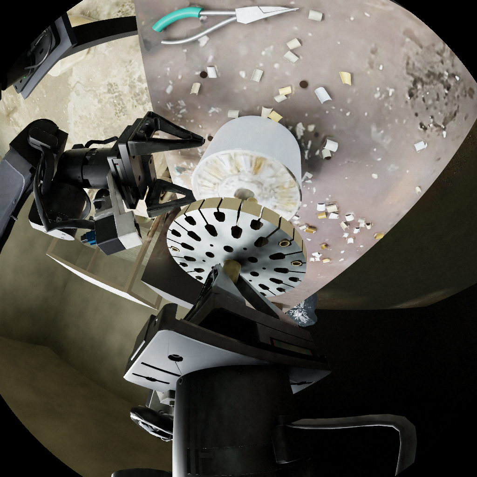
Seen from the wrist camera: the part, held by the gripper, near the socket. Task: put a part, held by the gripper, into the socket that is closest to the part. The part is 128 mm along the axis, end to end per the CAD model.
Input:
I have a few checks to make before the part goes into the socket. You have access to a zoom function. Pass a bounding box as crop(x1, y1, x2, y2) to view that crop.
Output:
crop(200, 170, 300, 270)
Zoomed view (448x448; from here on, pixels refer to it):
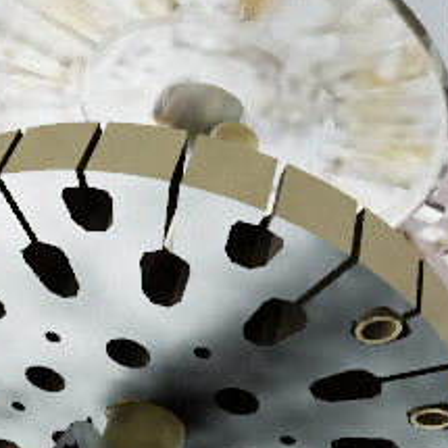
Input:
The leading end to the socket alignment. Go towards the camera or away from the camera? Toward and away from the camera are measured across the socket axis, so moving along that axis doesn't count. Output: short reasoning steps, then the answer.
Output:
Leading end at (234, 141), socket at (201, 117)
Gap along the axis ≈ 3.6 mm
Pushed straight in, it lands at (236, 131)
Its miss has a component of 4.9 px away from the camera
Scale that way ≈ 2.53 px/mm
Offset = 4.9 / 2.53 = 1.9 mm
Answer: Towards
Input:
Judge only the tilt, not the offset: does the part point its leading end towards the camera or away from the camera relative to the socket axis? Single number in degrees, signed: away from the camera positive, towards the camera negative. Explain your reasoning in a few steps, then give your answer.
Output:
Leading end at (234, 141)
50 mm back along its center line: (192, 276)
If it were straight, that would be at (199, 301)
The difference has a component of 19.5 px towards the camera
At about 2.31 px/mm, that's 19.5 / 2.31 = 8.4 mm
Its back end leans asin(8.4 / 50) = 10° that way, so its leading end points away from the camera
Answer: 10
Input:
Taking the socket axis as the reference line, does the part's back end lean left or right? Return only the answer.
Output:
Left
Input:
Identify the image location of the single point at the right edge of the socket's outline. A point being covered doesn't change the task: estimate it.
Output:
(248, 129)
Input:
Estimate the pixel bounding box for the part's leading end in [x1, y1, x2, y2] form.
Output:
[210, 120, 259, 160]
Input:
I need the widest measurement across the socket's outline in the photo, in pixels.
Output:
96 px
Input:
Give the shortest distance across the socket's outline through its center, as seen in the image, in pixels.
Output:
64 px
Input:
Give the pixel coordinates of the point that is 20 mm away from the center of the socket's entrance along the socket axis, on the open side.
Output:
(186, 175)
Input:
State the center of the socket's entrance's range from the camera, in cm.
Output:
23.2 cm
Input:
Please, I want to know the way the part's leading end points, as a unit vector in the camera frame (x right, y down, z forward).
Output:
[0.24, -0.73, 0.64]
